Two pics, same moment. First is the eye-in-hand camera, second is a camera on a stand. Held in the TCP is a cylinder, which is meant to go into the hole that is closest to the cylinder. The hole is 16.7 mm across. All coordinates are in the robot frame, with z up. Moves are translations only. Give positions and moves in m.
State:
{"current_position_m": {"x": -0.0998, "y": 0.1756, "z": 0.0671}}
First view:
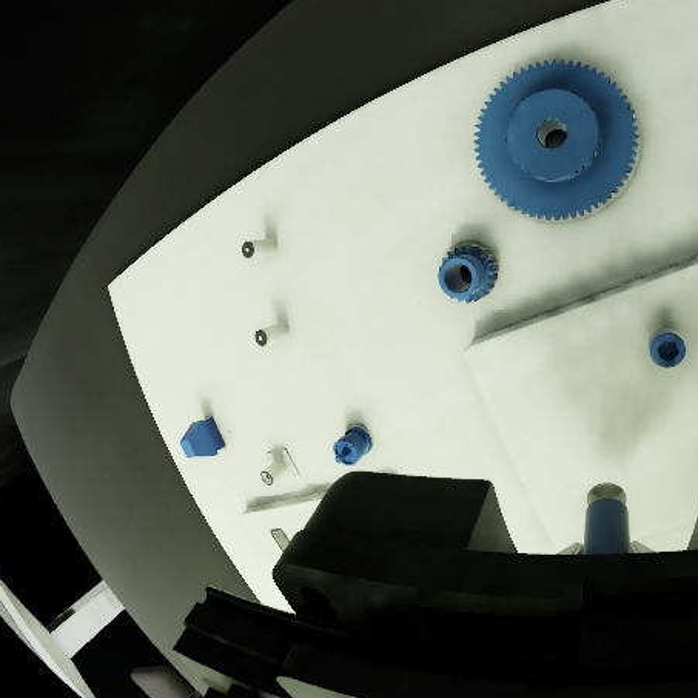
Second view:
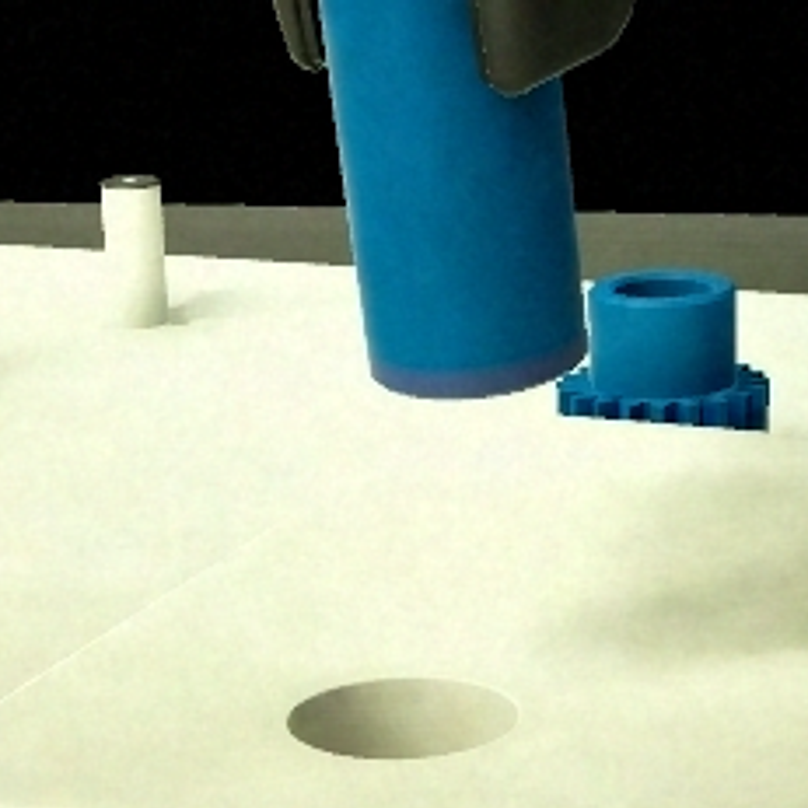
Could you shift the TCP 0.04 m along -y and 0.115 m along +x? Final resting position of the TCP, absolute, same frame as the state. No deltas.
{"x": 0.0152, "y": 0.1356, "z": 0.0671}
